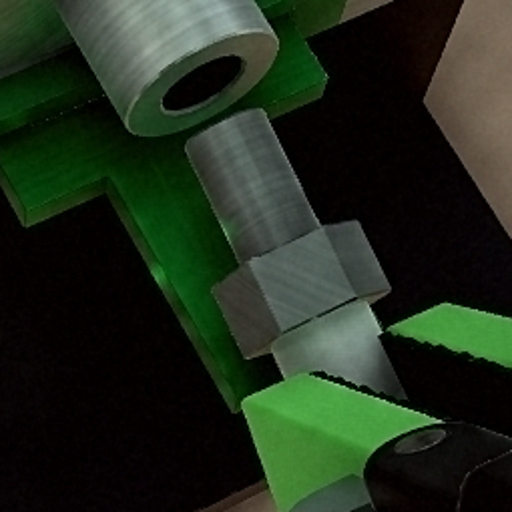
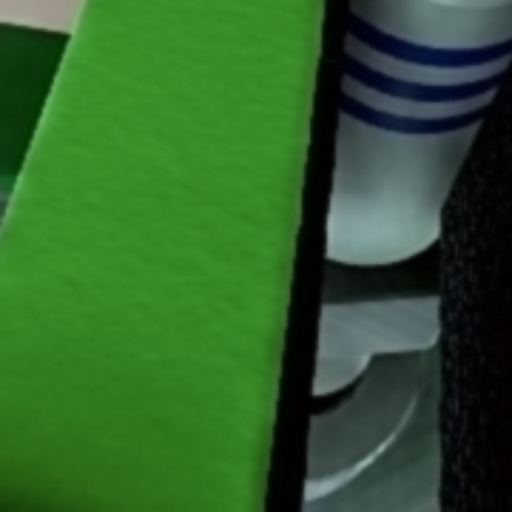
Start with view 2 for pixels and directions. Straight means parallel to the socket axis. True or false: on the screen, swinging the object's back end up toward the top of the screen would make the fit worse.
True
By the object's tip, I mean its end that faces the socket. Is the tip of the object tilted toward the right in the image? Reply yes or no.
no
